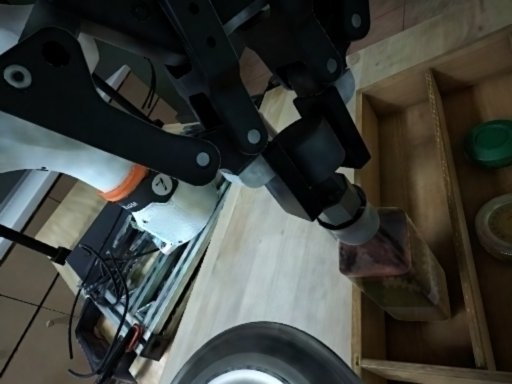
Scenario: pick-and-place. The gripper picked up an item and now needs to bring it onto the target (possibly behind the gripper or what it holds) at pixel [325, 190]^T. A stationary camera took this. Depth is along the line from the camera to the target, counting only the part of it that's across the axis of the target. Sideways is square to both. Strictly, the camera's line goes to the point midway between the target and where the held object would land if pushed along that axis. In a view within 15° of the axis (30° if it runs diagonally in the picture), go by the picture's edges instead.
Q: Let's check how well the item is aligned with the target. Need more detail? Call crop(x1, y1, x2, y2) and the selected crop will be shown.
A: crop(280, 100, 420, 240)
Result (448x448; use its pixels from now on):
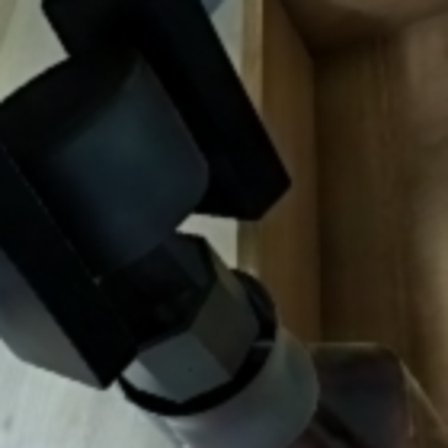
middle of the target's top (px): [146, 289]
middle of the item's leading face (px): [115, 216]
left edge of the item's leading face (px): [32, 274]
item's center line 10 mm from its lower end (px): [76, 157]
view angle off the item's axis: 64°
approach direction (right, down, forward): [0.61, 0.53, 0.59]
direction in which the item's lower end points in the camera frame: [0.58, 0.72, 0.39]
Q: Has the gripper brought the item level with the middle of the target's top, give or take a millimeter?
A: no
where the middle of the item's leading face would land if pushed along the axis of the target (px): [172, 282]
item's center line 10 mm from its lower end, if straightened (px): [76, 170]
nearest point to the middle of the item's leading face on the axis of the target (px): [88, 225]
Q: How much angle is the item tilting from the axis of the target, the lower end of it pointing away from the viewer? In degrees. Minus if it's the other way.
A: -15
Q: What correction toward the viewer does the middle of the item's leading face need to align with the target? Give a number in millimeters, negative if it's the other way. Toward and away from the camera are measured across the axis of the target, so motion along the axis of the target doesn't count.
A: -2.2
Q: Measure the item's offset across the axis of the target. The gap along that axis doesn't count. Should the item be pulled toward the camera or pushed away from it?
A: pushed
